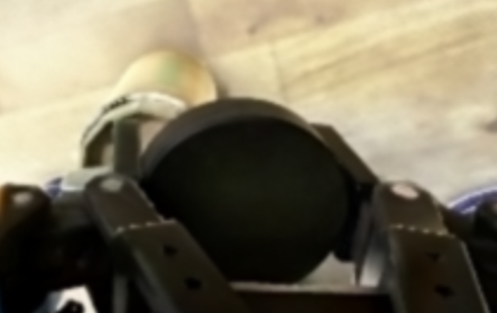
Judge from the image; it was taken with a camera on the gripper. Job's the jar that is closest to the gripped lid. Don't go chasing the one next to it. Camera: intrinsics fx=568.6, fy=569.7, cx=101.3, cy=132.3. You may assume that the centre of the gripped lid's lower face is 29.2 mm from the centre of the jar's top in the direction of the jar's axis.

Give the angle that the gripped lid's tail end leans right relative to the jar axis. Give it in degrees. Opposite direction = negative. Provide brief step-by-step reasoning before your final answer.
Leading end at (231,189)
10 mm back along its center line: (239,209)
If it were straight, that would be at (232,206)
The difference has a component of 6.7 px right
At about 4.3 px/mm, that's 6.7 / 4.3 = 1.6 mm
Its tail end leans asin(1.6 / 10) = 9° that way, so its leading end points left
So: 9

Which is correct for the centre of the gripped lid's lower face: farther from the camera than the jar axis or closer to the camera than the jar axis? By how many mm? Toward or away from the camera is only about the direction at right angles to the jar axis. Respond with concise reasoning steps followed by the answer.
Leading end at (231,189), jar at (144,175)
Gap along the axis ≈ 29.2 mm
Pushed straight on, it lands at (229,150)
Its miss has a component of 36.0 px closer to the camera
Scale that way ≈ 3.02 px/mm
Offset = 36.0 / 3.02 = 11.9 mm
So: 11.9 mm closer

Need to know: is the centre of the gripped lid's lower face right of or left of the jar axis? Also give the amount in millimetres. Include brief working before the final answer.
Leading end at (231,189), jar at (144,175)
Gap along the axis ≈ 29.2 mm
Pushed straight on, it lands at (229,150)
Its miss has a component of 80.5 px right
Scale that way ≈ 3.27 px/mm
Offset = 80.5 / 3.27 = 24.6 mm
So: 24.6 mm right

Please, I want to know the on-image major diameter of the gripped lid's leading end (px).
201

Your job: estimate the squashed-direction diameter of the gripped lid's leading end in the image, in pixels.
172

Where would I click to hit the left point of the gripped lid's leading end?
(133,182)

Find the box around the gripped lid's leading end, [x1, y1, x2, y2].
[133, 96, 332, 270]

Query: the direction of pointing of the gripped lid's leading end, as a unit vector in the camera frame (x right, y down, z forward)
[0.04, -0.38, 0.92]

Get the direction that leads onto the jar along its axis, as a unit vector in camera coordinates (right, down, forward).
[0.19, -0.31, 0.93]

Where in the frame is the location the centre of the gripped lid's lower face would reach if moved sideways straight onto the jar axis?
(131,216)
